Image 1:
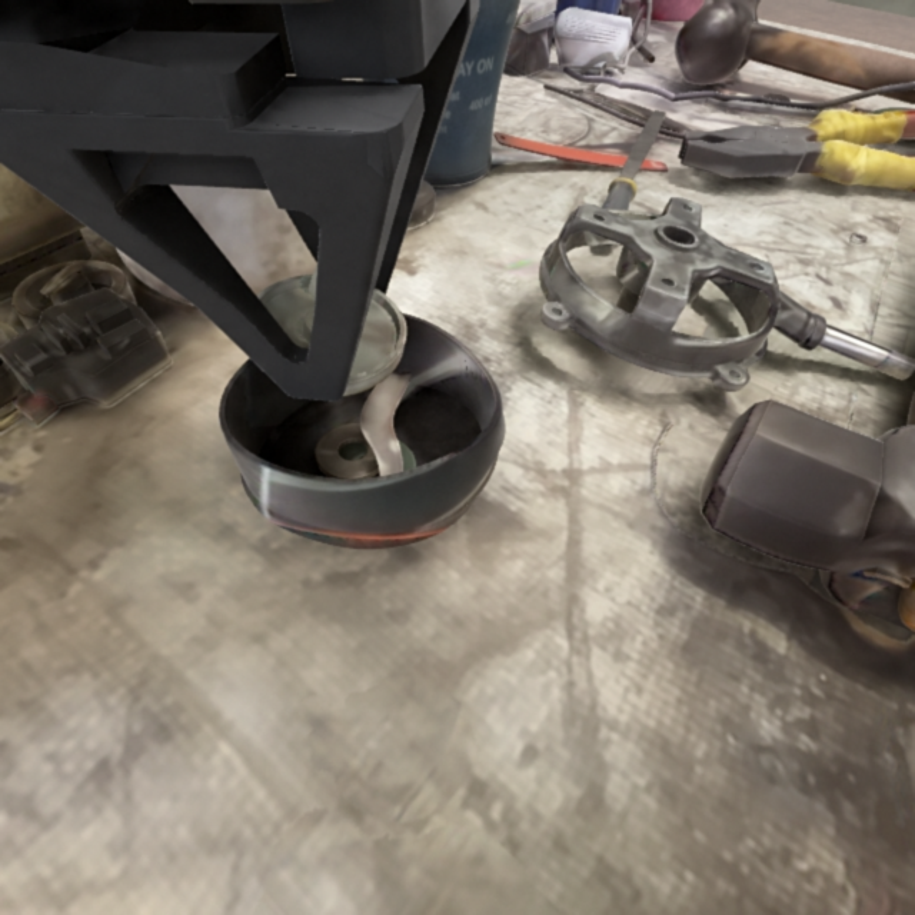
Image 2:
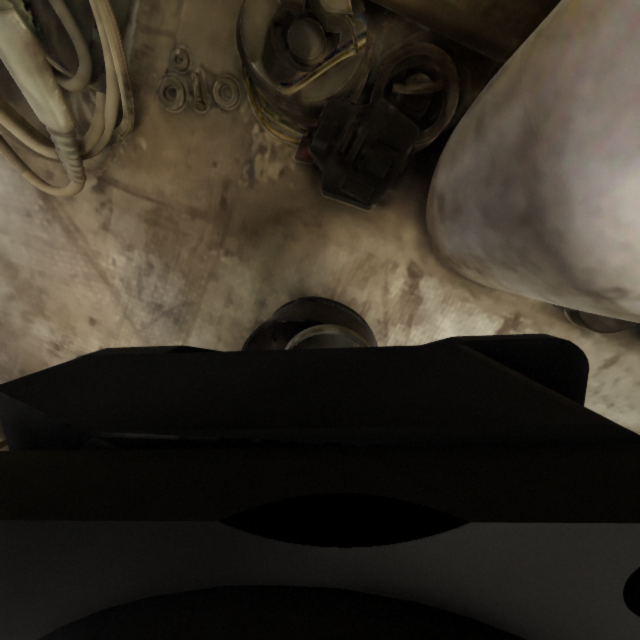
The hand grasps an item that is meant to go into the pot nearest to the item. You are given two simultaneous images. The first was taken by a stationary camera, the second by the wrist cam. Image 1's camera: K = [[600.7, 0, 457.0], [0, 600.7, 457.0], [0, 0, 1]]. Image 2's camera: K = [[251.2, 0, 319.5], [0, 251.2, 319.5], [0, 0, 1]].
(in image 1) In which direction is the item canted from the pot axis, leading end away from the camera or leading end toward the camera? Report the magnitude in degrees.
away, 5 degrees

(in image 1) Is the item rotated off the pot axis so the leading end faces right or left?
left

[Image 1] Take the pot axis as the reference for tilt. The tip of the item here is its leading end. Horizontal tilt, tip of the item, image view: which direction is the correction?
Right

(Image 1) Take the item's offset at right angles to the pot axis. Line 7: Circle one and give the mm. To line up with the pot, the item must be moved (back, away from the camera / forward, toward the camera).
Forward, toward the camera, 16.4 mm

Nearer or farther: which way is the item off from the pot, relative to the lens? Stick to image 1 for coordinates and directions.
Farther
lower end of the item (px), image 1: (327, 340)
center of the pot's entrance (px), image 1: (363, 388)
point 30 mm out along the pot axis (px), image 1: (352, 293)
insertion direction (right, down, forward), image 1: [-0.04, 0.65, 0.76]
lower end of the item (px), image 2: (327, 366)
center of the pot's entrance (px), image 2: (303, 388)
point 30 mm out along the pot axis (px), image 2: (295, 427)
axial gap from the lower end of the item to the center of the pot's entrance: 4.6 mm
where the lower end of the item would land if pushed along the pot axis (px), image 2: (327, 362)
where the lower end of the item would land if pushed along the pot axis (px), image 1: (330, 353)

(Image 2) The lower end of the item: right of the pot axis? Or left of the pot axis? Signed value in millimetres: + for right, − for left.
+10.1

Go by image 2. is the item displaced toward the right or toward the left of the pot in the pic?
toward the right
